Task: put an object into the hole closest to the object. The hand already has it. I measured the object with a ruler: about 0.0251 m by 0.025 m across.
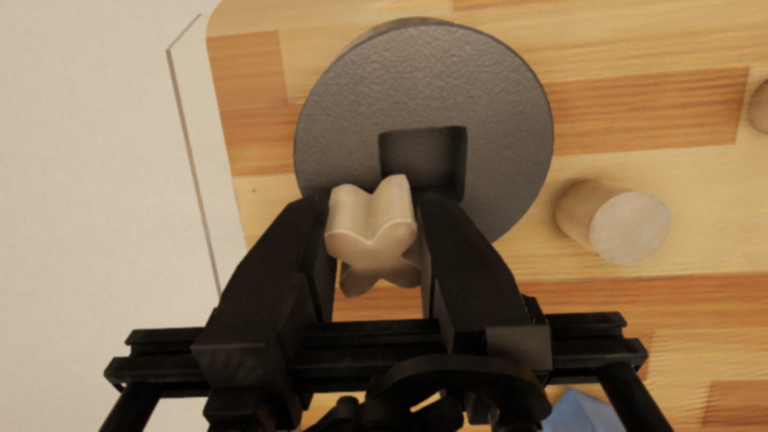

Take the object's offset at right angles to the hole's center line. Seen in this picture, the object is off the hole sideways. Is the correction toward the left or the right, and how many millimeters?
Toward the right, 16.7 mm
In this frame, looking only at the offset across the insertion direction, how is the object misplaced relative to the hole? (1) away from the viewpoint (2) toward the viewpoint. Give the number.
1
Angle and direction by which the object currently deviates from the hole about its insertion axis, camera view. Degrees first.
8° counterclockwise
